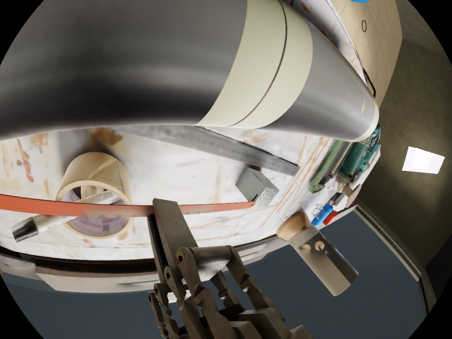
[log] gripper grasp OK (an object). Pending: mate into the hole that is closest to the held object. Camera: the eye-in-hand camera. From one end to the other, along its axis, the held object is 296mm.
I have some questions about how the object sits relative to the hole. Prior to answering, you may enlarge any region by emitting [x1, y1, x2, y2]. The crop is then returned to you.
[190, 140, 290, 240]
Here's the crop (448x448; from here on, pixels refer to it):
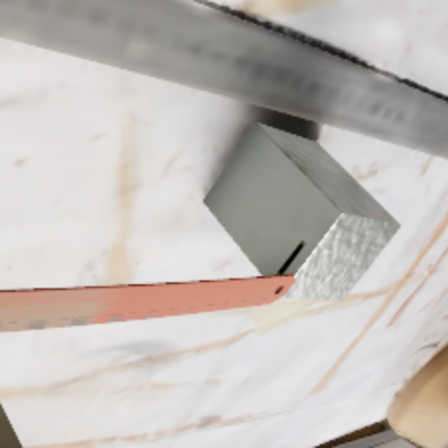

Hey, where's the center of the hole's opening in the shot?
[290, 260]

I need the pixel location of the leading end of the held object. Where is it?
[289, 287]

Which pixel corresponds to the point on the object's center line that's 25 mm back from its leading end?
[248, 292]

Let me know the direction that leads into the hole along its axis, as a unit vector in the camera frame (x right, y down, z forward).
[0.73, 0.20, 0.65]

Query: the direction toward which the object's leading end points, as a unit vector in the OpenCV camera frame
[0.63, 0.12, 0.77]

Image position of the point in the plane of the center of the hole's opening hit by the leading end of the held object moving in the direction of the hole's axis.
[290, 287]

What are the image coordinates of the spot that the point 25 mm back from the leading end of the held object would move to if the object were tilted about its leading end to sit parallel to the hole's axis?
[238, 283]

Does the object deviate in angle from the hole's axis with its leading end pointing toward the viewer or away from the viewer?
Away

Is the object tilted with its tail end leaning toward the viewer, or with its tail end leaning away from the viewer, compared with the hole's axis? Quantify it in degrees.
Toward, 9°

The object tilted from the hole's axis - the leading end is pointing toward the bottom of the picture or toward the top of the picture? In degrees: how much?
Up, 5°

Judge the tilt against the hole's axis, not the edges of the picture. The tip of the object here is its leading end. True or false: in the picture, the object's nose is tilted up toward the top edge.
True
